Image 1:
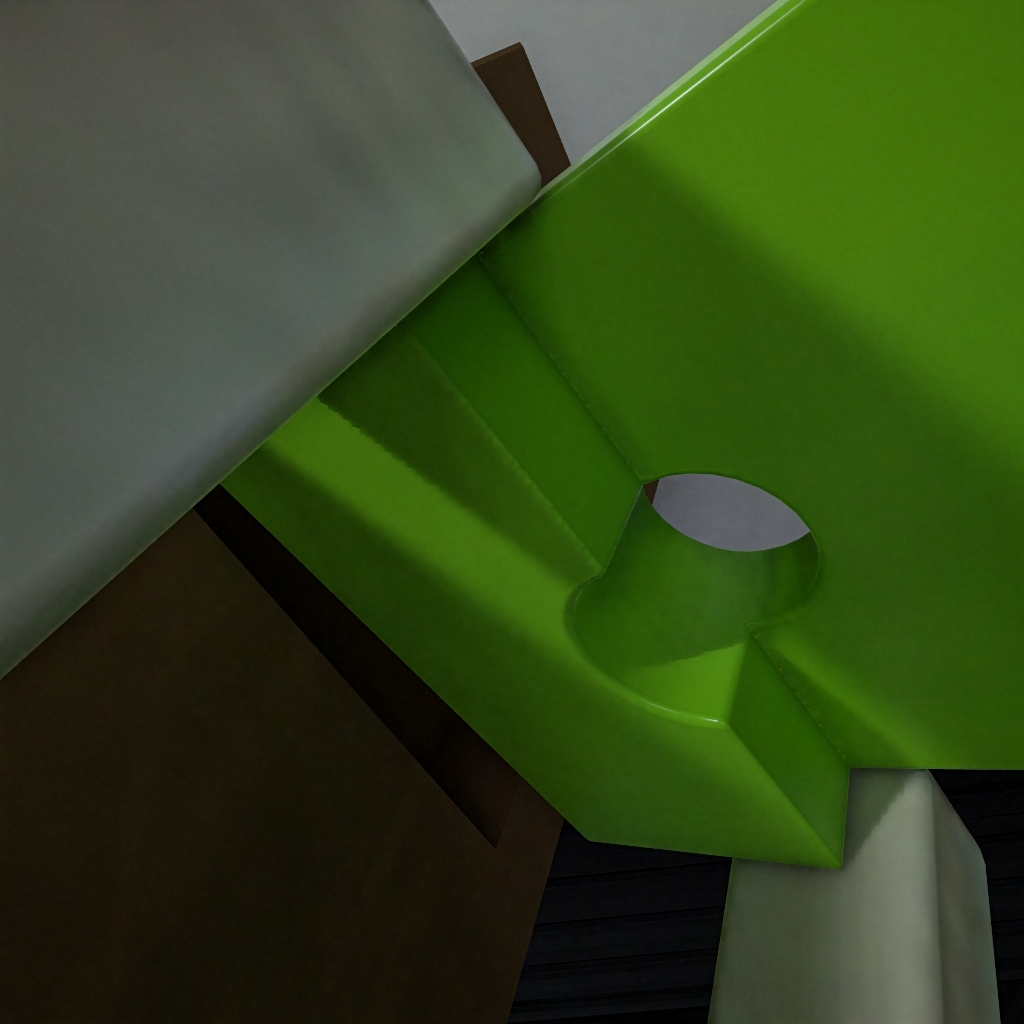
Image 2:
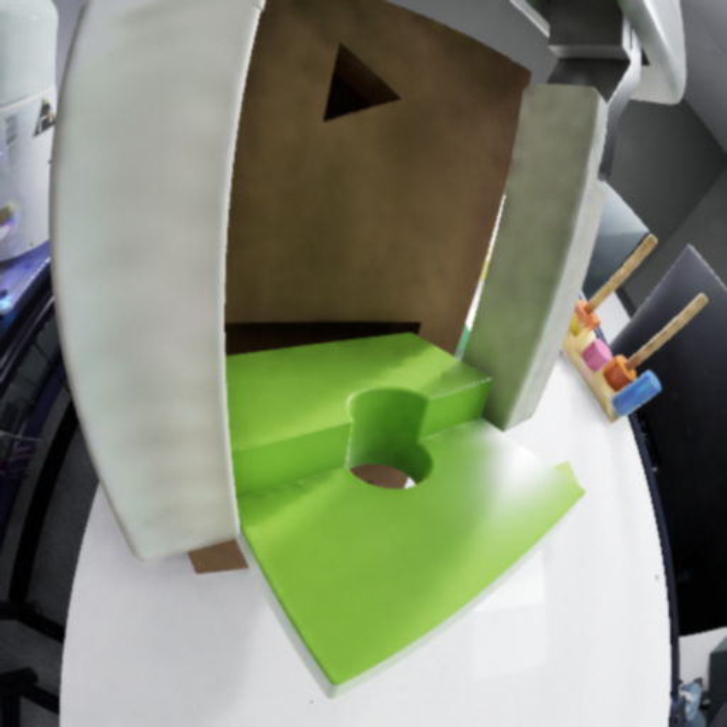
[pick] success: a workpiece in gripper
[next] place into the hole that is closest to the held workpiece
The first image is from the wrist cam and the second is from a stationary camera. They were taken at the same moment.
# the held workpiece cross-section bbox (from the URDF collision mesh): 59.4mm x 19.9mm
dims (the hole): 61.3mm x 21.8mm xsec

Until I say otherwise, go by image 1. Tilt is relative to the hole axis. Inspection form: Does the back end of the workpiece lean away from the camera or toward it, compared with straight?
The back end leans 12.1° toward the camera.

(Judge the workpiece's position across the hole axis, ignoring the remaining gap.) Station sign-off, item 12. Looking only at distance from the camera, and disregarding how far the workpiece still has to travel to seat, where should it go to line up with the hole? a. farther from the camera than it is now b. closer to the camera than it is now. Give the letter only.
b

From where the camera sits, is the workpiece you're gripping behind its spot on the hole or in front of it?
Behind

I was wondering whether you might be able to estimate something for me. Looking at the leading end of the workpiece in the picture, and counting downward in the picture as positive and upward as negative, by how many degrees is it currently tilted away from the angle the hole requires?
+4.4°

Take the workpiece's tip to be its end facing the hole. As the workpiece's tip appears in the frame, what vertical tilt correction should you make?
Tip tilted up
